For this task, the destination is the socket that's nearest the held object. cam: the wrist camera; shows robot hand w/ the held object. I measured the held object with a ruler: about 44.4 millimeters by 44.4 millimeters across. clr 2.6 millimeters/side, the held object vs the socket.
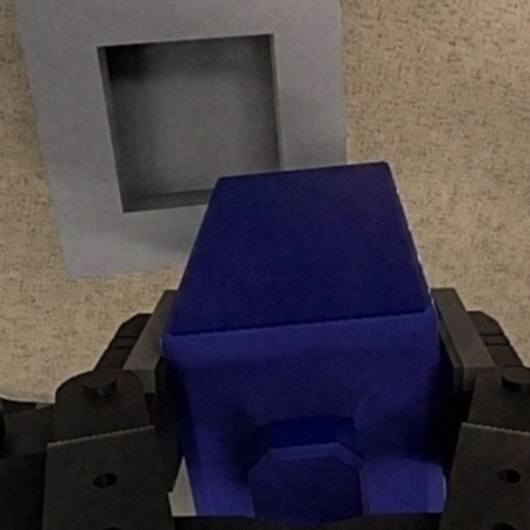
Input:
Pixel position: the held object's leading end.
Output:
(311, 247)
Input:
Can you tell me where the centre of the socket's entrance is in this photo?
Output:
(196, 125)
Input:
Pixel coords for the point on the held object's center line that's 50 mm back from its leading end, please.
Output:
(311, 348)
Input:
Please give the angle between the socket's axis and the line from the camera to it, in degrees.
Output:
13°
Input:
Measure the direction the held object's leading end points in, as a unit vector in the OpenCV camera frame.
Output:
[-0.02, -0.36, 0.93]
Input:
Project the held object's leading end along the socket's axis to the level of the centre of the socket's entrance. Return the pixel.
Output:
(295, 204)
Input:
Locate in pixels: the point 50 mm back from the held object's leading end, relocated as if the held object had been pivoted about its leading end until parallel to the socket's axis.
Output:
(346, 340)
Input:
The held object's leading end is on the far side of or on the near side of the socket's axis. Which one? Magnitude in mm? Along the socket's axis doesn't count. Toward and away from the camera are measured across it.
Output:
far side, 30.5 mm
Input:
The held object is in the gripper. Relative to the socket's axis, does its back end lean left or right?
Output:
left
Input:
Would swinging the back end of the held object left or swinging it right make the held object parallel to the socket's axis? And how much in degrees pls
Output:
right, 8°
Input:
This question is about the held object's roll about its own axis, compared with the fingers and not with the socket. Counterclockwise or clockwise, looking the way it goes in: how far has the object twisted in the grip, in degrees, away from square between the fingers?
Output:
counterclockwise, 6 degrees
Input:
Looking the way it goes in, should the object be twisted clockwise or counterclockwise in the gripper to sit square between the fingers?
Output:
It should be twisted clockwise in the gripper.
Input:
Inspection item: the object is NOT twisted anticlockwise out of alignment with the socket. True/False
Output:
False
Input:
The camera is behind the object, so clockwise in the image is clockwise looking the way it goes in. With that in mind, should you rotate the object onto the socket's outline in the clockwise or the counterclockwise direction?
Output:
Rotate it in the clockwise direction.
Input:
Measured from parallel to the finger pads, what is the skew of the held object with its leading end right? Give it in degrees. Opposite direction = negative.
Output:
0
